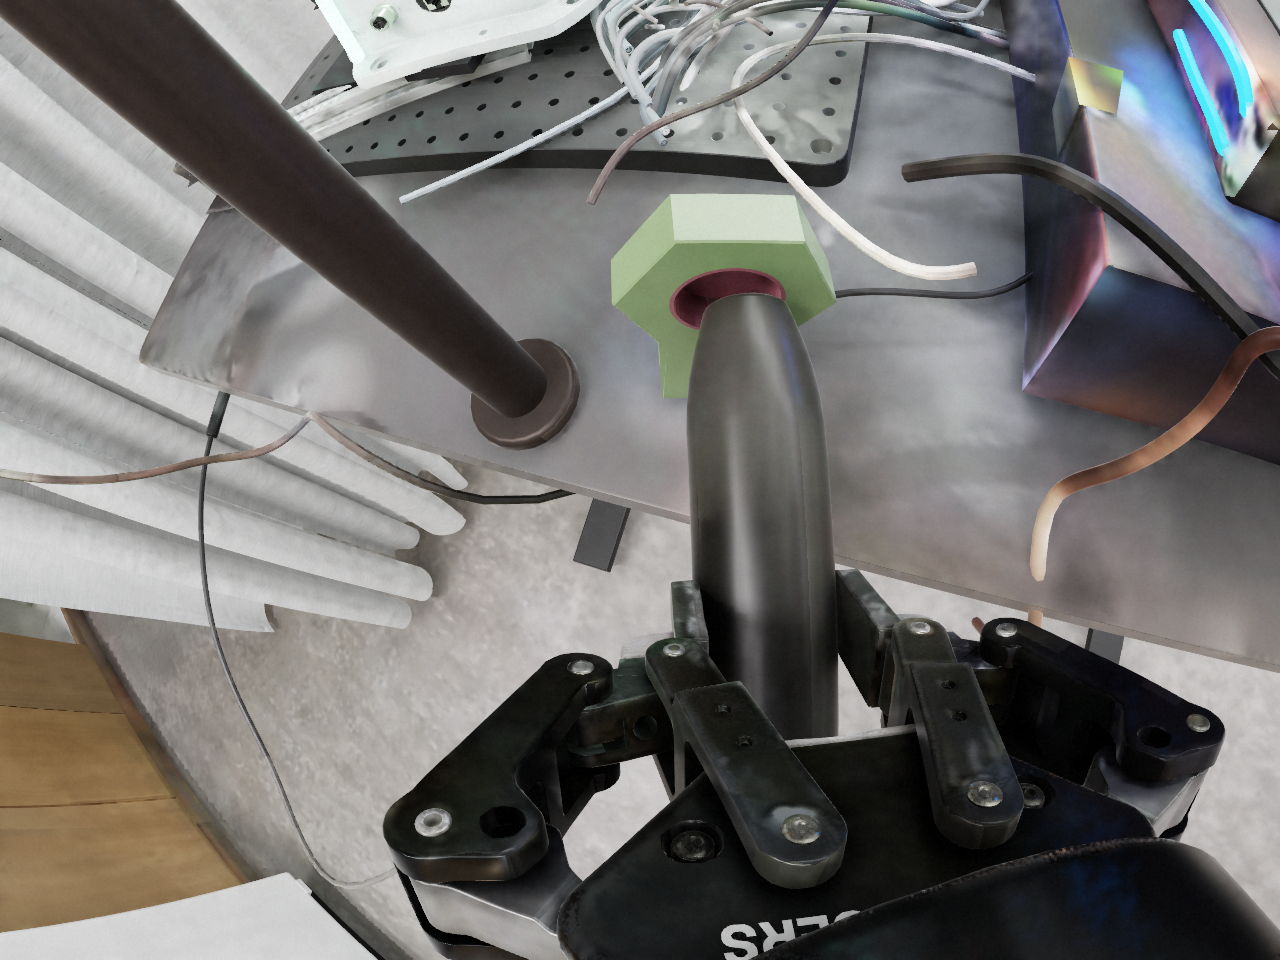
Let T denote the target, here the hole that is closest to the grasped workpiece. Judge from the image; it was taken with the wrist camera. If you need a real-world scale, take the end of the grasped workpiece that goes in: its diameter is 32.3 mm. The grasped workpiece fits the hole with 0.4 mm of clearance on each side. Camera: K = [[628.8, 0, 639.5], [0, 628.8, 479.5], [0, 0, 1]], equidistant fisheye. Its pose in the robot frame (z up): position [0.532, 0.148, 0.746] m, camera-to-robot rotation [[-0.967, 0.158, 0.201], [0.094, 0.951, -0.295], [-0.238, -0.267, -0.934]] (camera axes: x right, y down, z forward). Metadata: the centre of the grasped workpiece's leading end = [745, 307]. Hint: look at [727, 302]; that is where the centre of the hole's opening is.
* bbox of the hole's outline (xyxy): [673, 270, 781, 330]
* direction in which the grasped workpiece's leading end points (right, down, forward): [-0.04, -0.99, 0.12]
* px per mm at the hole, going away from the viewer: 1.8
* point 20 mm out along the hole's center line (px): [734, 361]
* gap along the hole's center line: 4.0 mm
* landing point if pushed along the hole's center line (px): [744, 296]

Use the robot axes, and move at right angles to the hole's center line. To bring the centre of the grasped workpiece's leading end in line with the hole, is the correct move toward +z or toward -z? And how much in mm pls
2.1 mm -z

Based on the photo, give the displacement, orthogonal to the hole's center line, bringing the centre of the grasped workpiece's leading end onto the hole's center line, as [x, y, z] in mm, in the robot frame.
[5.2, -0.3, -2.1]

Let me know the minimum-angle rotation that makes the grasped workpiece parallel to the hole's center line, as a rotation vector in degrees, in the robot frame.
[9, 0, 3]

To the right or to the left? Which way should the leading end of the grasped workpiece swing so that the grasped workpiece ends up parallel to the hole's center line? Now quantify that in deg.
2° left

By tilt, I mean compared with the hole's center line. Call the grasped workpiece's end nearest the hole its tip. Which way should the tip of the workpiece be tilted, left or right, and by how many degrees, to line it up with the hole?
Left, 2 degrees

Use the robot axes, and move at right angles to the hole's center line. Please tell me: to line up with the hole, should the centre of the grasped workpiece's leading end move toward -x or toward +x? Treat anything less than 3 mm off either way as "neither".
+x

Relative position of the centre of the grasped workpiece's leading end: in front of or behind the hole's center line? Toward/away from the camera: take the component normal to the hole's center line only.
in front

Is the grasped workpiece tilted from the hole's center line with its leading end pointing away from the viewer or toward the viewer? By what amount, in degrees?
9° toward

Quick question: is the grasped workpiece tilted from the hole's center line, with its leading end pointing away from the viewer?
no
